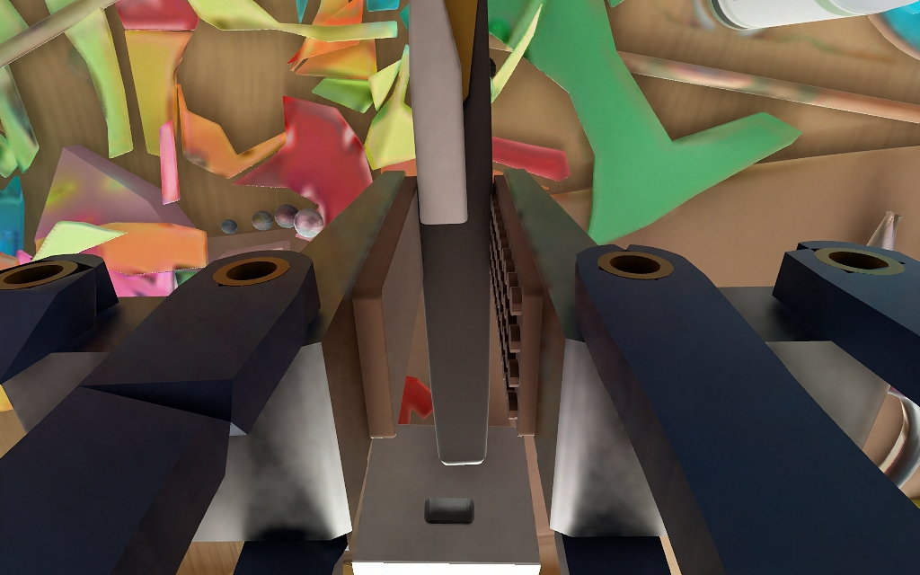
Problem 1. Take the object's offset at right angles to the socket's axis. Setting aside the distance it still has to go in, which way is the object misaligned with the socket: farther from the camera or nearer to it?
Farther
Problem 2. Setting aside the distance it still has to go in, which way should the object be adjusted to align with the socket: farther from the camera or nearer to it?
Nearer
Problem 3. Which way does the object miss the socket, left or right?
right
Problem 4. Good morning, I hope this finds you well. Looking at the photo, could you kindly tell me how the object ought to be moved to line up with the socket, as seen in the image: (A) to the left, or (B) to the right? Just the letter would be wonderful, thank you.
A
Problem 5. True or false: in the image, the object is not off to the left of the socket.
True
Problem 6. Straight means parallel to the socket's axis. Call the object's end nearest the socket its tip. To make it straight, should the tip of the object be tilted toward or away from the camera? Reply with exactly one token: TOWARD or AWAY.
TOWARD
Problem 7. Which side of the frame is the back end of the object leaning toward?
Left
